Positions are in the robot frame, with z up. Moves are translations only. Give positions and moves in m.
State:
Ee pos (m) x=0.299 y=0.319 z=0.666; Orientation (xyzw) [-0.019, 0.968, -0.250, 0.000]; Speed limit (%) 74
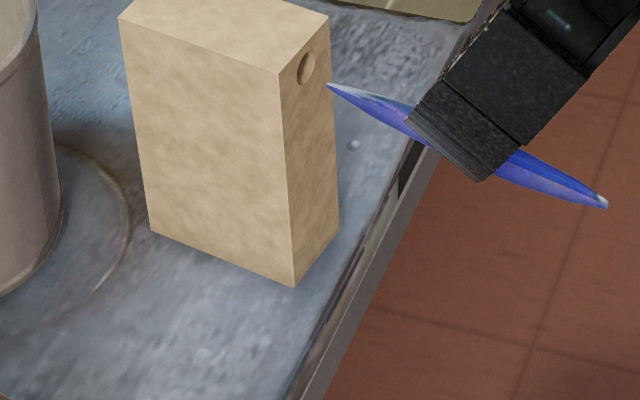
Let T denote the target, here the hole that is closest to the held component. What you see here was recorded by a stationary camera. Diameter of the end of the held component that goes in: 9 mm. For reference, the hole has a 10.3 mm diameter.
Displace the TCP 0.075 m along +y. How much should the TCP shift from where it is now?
x=0.000 y=0.075 z=0.000

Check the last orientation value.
[-0.019, 0.968, -0.250, 0.000]
